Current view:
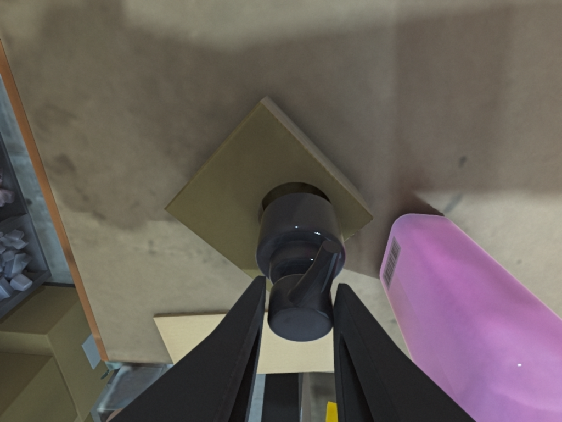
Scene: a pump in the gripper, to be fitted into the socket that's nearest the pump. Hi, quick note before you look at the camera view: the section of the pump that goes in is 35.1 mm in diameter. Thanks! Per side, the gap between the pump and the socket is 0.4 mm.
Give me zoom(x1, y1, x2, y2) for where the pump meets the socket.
zoom(200, 90, 430, 320)
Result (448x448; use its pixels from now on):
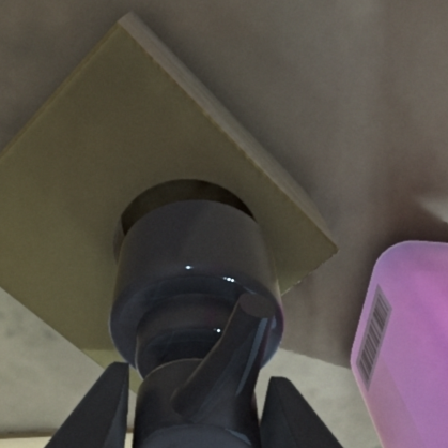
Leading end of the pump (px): (195, 264)
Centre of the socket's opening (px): (186, 248)
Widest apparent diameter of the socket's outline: 148 px
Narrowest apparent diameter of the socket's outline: 132 px
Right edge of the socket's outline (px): (261, 247)
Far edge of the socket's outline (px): (188, 311)
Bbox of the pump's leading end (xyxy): [119, 200, 272, 318]
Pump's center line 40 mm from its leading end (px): (196, 411)
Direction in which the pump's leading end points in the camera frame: [0.05, -0.60, 0.80]
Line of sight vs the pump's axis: 39.6°
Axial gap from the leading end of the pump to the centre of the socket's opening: 7.8 mm
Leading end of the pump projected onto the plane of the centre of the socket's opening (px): (194, 248)
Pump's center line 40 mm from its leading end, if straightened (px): (199, 378)
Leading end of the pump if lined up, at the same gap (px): (186, 264)
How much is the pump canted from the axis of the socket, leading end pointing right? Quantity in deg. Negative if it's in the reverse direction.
1.0
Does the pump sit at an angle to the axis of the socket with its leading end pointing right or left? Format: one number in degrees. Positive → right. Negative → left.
1.0
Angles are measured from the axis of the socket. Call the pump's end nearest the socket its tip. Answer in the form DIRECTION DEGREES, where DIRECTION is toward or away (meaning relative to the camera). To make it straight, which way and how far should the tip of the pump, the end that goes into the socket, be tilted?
away 11.3
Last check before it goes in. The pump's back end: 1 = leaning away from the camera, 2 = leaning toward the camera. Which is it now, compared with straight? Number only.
1
